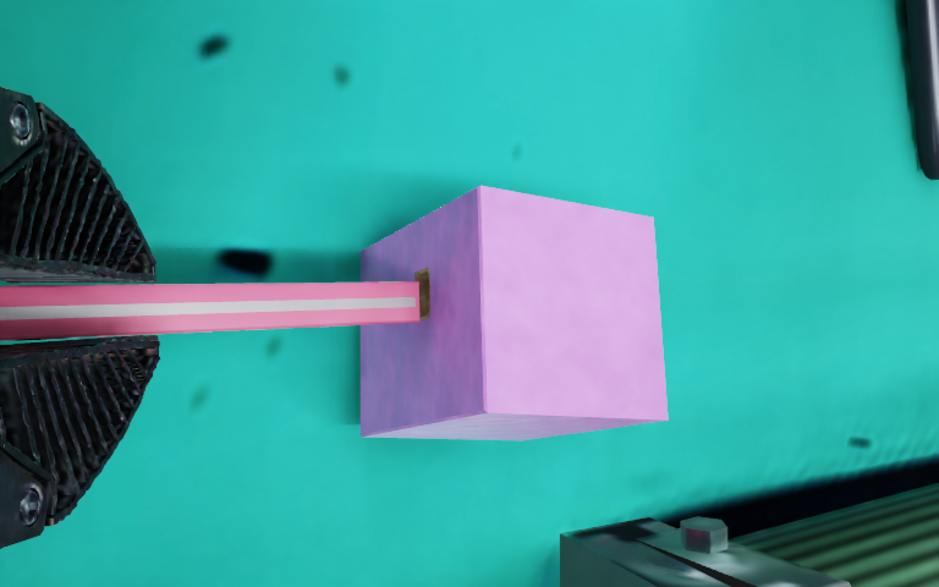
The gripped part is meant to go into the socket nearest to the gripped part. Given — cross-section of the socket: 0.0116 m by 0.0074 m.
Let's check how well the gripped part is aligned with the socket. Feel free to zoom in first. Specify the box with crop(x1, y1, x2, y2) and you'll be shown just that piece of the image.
crop(260, 220, 460, 420)
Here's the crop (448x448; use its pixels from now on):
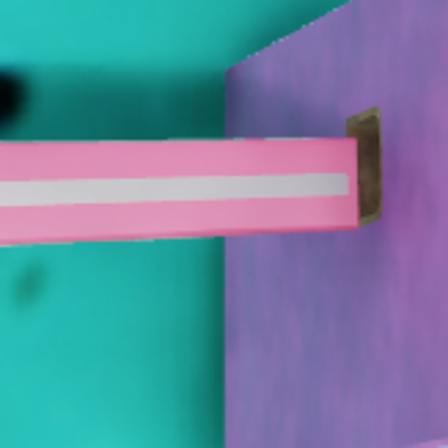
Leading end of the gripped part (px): (344, 184)
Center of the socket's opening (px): (364, 168)
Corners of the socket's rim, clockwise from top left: (348, 126), (379, 112), (380, 210), (349, 222)
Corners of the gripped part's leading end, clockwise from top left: (326, 139), (359, 137), (362, 230), (329, 230)
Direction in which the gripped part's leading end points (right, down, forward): [0.75, -0.02, 0.66]
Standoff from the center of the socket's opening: 5 mm
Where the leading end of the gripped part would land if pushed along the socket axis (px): (382, 188)
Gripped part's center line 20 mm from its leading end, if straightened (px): (182, 167)
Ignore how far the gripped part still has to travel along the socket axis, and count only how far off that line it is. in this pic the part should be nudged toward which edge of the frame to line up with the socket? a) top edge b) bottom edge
a
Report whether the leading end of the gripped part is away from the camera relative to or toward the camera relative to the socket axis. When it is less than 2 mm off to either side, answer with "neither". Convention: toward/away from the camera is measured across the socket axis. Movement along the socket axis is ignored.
Toward
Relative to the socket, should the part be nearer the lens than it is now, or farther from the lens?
Farther
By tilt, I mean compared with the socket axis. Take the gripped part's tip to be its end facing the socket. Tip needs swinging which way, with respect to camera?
Toward the camera.
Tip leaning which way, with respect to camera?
Away from the camera.
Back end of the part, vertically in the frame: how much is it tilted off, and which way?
6°, down
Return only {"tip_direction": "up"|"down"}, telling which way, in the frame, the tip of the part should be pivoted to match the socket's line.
{"tip_direction": "down"}
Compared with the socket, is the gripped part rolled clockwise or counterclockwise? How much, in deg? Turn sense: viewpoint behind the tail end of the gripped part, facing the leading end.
10° clockwise
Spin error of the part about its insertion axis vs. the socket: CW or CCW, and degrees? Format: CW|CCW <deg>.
CW 10
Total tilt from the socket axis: 12°
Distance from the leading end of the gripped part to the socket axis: 5 mm
